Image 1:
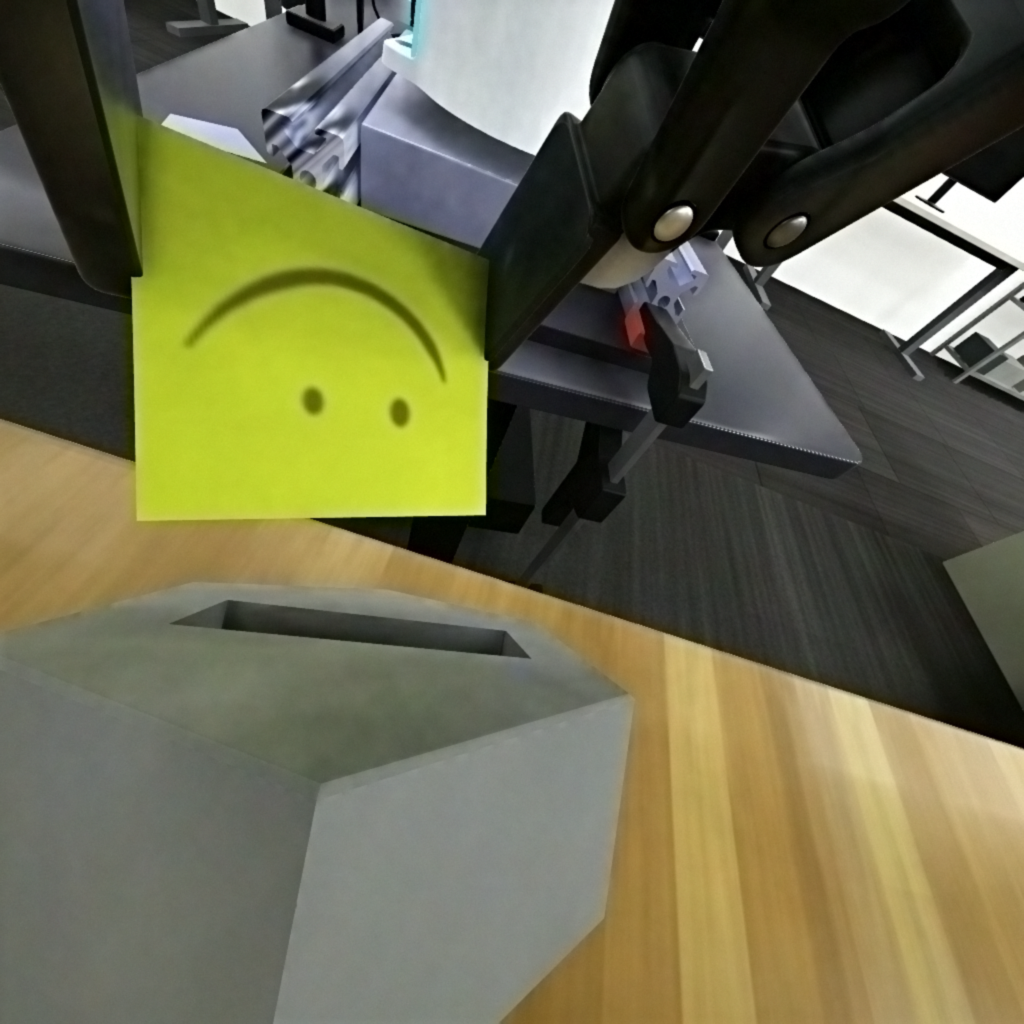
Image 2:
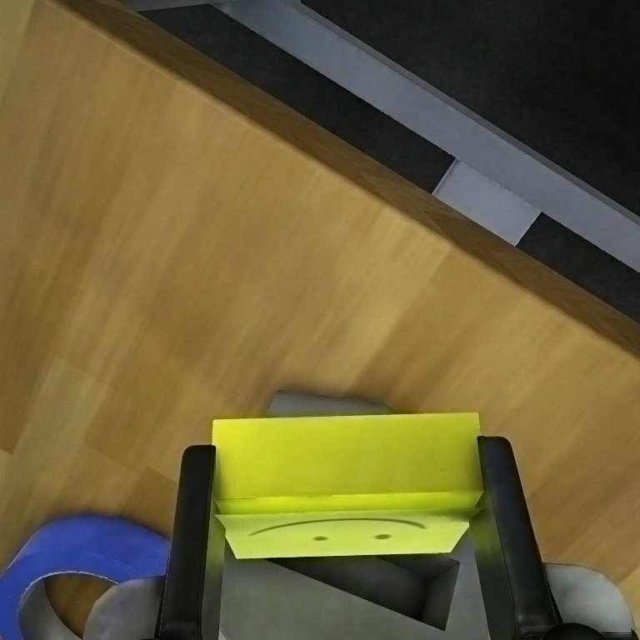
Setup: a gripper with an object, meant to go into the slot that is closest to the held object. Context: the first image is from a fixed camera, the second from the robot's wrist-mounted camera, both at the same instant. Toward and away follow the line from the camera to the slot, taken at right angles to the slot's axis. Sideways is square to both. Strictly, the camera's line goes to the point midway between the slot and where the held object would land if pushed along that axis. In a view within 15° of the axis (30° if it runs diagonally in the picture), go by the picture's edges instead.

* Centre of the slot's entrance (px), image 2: (358, 558)
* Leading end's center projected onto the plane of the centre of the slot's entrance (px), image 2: (327, 540)
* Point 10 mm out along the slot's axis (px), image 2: (367, 550)
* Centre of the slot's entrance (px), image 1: (374, 628)
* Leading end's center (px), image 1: (340, 515)
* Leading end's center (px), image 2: (342, 522)
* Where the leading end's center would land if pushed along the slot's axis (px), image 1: (319, 620)
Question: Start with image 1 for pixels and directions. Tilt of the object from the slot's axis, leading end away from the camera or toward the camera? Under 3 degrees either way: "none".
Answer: none
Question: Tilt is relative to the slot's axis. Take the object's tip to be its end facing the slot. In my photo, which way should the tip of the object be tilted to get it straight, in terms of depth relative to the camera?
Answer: Toward the camera
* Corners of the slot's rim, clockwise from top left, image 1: (168, 624), (227, 599), (505, 630), (531, 658)
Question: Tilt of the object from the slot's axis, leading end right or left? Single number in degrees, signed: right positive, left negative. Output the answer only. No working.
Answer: 11
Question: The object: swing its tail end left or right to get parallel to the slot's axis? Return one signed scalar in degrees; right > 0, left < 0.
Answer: 11
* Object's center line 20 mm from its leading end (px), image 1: (339, 405)
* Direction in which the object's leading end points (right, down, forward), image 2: [0.01, 0.50, 0.86]
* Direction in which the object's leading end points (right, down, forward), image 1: [-0.01, 1.00, 0.02]
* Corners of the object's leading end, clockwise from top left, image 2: (238, 493), (443, 487), (450, 552), (236, 558)
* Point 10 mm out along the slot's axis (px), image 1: (384, 573)
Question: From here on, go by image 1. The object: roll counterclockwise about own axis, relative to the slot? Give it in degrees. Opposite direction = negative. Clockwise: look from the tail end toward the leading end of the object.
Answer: 21
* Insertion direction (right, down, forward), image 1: [-0.17, 0.98, -0.08]
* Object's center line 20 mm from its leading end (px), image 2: (344, 498)
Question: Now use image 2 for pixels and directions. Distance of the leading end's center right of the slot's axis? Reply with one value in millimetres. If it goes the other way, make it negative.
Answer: -9
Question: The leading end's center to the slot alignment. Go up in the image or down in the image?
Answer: Down
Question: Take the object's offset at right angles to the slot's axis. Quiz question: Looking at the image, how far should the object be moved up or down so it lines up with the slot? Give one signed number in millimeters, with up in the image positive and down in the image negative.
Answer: -4 mm
